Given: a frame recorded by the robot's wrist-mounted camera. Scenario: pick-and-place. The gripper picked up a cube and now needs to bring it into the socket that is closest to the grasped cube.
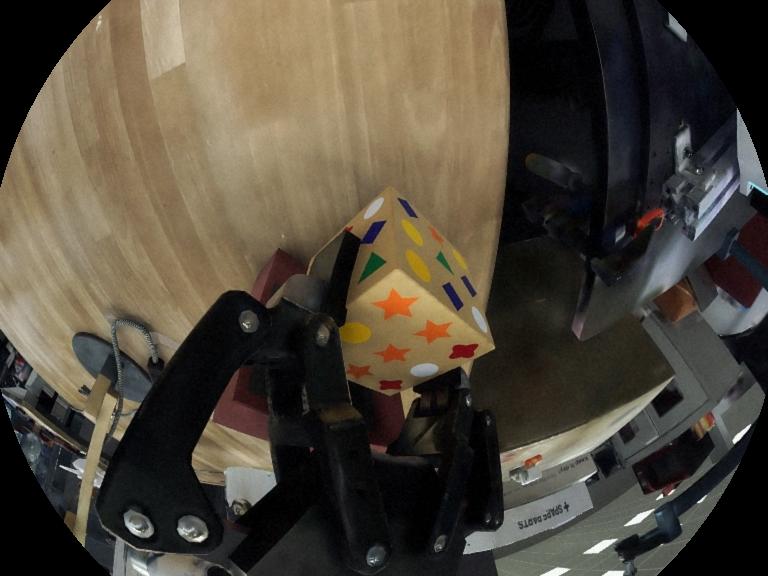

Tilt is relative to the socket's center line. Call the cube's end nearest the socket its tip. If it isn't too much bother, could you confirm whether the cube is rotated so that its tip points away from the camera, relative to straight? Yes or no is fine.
Yes

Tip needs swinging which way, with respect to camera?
Toward the camera.

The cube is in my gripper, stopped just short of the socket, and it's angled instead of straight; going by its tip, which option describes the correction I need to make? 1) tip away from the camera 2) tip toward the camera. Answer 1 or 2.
2

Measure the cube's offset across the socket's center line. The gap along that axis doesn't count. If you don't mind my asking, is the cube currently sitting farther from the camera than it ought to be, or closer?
farther

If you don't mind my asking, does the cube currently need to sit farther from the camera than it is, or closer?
closer

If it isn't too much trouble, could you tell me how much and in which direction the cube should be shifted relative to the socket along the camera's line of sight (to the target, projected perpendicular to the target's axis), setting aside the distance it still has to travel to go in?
4.1 mm toward the camera

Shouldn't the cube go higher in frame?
No

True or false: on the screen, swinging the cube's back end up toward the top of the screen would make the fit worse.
False

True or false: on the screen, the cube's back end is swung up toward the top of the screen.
False
